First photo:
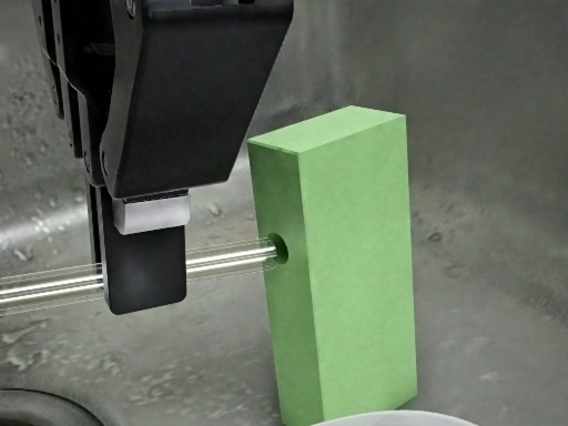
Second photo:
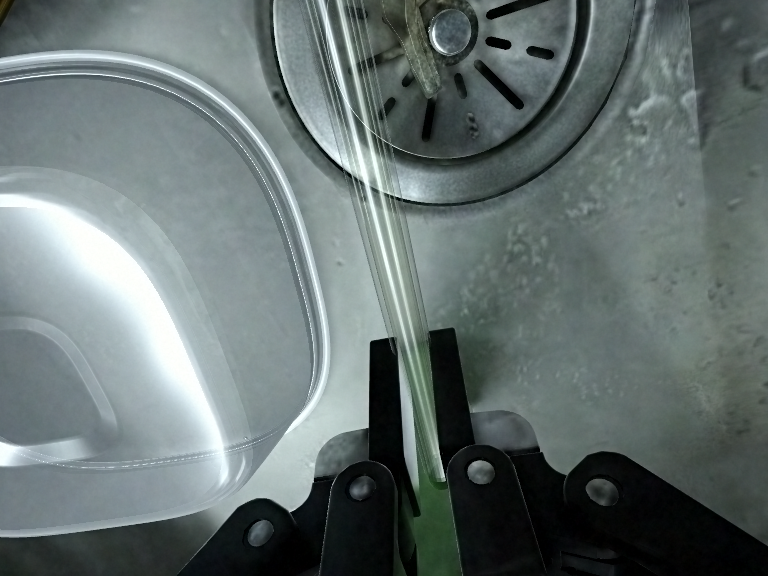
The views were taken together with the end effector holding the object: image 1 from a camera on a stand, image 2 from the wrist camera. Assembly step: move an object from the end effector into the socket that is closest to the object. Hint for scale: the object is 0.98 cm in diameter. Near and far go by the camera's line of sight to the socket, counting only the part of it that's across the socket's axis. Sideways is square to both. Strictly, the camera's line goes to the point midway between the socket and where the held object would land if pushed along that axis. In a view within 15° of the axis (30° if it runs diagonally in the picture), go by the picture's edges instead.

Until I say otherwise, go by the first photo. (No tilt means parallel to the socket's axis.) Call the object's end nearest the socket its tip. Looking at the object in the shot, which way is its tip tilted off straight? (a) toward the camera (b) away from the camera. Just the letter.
a
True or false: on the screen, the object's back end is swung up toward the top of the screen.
True
